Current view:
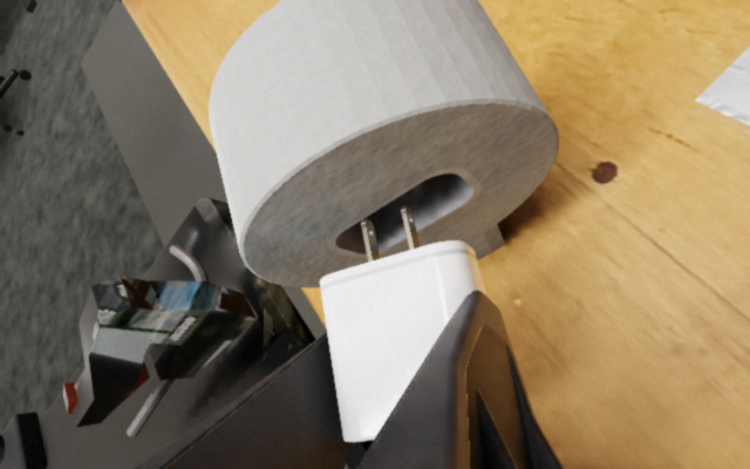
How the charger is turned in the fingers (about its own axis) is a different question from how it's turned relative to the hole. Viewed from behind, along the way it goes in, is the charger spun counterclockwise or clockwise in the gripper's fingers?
clockwise
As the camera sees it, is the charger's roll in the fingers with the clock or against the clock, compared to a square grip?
with the clock
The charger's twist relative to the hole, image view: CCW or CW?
CW
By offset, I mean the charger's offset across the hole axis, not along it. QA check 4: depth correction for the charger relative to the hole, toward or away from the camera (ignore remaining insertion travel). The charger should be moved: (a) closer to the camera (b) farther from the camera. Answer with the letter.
b
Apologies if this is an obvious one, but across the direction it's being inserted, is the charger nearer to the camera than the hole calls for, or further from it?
nearer
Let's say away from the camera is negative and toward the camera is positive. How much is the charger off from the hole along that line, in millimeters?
+11.1 mm
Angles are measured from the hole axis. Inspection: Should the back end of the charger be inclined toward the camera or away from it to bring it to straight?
The back end should be inclined 5° toward the camera.
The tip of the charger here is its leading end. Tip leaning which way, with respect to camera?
Toward the camera.
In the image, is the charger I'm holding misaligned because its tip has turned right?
Yes
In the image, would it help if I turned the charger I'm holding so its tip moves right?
No
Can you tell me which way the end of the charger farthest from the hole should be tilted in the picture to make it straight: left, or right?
Right
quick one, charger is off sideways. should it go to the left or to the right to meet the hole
to the right
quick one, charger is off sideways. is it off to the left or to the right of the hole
to the left
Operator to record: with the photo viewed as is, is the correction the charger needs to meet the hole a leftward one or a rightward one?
Rightward
